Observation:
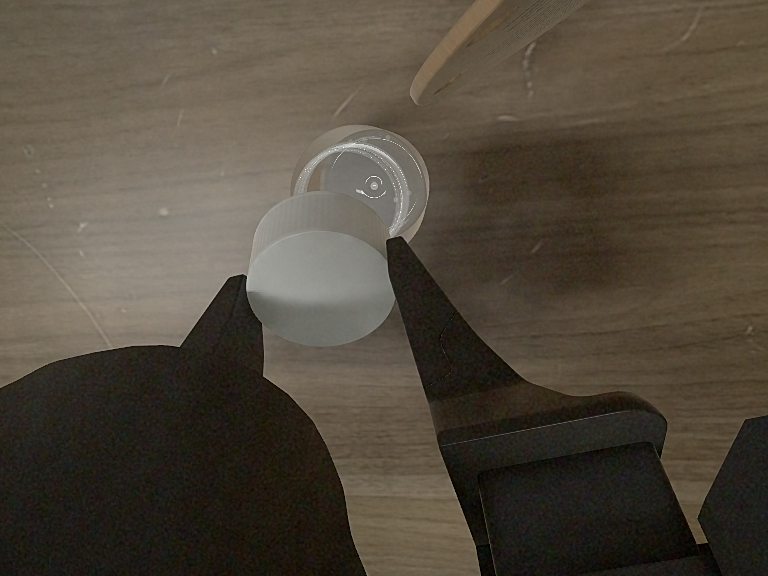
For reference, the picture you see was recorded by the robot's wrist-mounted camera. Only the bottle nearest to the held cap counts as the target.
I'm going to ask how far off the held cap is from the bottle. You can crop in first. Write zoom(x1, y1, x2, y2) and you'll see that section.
zoom(120, 60, 430, 370)
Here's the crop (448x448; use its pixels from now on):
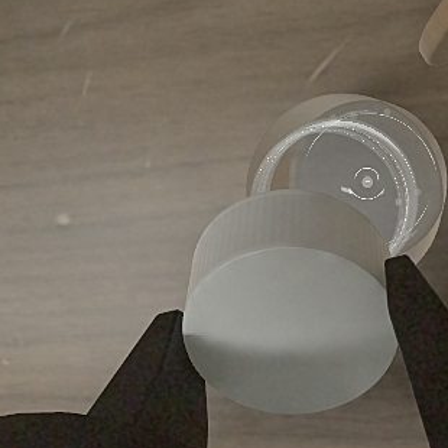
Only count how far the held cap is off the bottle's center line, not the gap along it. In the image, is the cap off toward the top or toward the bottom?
Bottom
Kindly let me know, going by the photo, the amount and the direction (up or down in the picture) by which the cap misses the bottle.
Down, 11.5 mm
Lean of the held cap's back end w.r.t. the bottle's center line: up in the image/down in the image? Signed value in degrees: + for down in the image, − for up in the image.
25.0
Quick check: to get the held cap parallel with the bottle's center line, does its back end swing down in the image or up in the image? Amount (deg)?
25.0° up
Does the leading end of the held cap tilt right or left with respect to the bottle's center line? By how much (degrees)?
8.6° left
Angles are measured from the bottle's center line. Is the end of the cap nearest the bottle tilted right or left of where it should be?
left
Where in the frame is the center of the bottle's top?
(326, 207)
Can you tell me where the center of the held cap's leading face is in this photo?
(293, 276)
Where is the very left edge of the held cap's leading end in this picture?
(193, 283)
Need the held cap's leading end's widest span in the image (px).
200
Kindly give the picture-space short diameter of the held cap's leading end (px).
163
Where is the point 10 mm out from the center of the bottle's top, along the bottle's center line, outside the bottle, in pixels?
(317, 212)
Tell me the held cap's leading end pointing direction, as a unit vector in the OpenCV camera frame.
[-0.07, -0.62, 0.78]
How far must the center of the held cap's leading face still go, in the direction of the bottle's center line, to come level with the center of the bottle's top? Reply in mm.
Can't tell exactly when looking along the axis: roughly 0 to 16 mm. A look from the side would help.
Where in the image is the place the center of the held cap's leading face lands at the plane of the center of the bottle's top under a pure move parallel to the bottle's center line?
(306, 265)
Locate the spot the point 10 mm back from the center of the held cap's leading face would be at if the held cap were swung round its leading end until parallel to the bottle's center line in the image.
(282, 286)
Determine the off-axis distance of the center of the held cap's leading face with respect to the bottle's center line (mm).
12.2
